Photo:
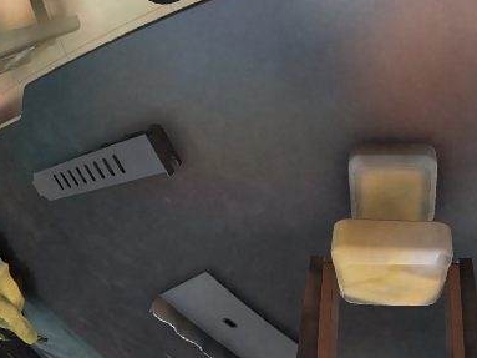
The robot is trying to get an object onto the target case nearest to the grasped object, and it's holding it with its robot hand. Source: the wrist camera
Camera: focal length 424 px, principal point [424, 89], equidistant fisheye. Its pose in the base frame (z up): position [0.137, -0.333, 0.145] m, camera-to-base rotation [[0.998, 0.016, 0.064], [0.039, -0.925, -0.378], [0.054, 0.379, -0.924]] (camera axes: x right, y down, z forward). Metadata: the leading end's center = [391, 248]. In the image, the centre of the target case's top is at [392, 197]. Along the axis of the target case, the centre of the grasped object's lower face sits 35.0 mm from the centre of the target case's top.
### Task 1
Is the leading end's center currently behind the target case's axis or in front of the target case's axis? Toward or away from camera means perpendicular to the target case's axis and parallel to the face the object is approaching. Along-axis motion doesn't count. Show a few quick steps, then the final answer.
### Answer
Leading end at [391, 248], target case at [392, 197]
Gap along the axis ≈ 35.0 mm
Pushed straight on, it lands at [392, 184]
Its miss has a component of 13.6 px toward the viewer
Scale that way ≈ 2.13 px/mm
Offset = 13.6 / 2.13 = 6.4 mm
Answer: in front
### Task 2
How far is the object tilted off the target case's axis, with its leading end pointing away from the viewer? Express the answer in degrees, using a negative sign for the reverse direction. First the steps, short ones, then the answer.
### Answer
If it were straight, the object would be seen about 44° from end-on
It's seen about 60° from end-on
Its back end leans 60 - 44 = 16° away from the viewer, so its leading end points toward the viewer
Answer: -16
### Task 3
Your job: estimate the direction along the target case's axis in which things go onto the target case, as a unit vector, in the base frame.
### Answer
[0.00, 0.00, -1.00]
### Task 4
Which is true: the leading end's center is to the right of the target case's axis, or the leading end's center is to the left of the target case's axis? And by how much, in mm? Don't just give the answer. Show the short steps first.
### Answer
Leading end at [391, 248], target case at [392, 197]
Gap along the axis ≈ 35.0 mm
Pushed straight on, it lands at [392, 184]
Its miss has a component of 0.6 px to the left
Scale that way ≈ 2.64 px/mm
Offset = 0.6 / 2.64 = 0.2 mm
Answer: 0.2 mm left
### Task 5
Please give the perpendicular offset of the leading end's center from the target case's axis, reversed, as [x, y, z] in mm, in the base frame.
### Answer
[0.1, -6.4, 0.0]
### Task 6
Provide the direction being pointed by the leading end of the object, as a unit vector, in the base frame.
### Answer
[0.00, 0.27, -0.96]
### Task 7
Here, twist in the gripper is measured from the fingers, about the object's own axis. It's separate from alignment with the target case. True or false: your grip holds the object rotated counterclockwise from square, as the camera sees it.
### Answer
False
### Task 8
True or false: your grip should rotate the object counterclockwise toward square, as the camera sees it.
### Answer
True
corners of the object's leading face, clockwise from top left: [332, 215], [452, 219], [439, 273], [340, 270]
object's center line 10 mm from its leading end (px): [391, 277]
